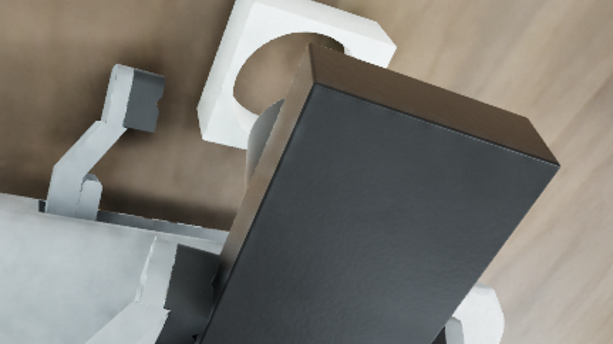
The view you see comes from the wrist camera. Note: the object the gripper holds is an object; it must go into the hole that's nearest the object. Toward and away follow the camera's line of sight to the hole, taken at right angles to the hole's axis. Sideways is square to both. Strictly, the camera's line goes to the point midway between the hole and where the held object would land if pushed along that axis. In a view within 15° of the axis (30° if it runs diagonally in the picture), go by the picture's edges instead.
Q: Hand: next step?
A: Tilt the object's rear end 9° to the right and 6° further from the camera, pivoting on its leading end. Move the object 3 mm to the right and 5 mm nearer to the camera. Then push it straight in.

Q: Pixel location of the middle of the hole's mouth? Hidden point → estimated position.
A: [298, 94]

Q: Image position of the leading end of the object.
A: [309, 147]

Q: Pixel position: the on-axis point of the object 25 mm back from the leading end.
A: [314, 199]

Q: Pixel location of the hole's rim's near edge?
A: [274, 38]

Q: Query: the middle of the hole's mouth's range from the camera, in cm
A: 19.9 cm

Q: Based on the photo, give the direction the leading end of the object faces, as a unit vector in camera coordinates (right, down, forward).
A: [-0.01, -0.55, 0.83]

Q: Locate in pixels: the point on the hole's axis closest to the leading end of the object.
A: [314, 131]

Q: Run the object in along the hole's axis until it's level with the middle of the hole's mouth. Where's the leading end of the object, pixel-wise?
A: [293, 109]
